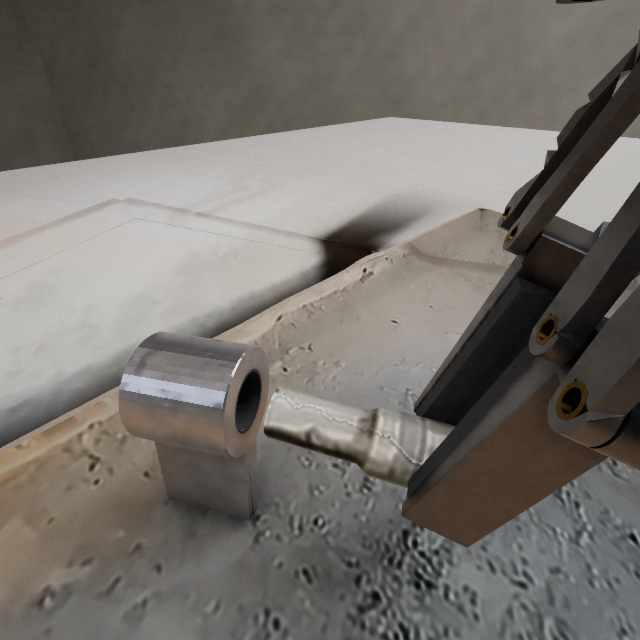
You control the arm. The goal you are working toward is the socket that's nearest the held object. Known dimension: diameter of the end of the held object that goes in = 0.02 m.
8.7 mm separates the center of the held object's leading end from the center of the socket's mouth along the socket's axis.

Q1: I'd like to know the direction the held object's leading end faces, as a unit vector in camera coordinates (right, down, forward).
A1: [-0.96, -0.23, 0.17]

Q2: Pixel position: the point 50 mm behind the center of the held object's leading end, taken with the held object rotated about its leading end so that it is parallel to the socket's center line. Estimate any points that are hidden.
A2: [420, 437]

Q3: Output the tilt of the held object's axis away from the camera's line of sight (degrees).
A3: 77°

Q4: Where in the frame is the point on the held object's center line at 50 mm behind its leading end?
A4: [416, 452]

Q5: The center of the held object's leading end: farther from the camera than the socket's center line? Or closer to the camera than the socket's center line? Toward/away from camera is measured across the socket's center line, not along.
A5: farther

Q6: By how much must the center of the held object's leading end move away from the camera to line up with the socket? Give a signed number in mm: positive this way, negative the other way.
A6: -1.5

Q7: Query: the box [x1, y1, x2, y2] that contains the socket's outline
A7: [236, 371, 260, 430]

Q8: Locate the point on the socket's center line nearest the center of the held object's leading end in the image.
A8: [272, 405]

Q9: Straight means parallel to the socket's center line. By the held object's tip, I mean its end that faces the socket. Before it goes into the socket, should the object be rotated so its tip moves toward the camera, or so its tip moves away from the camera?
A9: It should be rotated so its tip moves away from the camera.

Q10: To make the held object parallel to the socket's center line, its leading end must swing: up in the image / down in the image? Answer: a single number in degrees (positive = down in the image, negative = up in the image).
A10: +5

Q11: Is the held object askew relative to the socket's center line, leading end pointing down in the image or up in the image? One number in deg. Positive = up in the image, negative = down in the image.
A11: +5

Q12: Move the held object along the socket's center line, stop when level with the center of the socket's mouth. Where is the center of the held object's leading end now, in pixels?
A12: [249, 406]

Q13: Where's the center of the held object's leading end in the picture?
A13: [273, 410]

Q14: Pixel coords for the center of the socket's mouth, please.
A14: [249, 400]

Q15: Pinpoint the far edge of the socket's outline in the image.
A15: [259, 402]
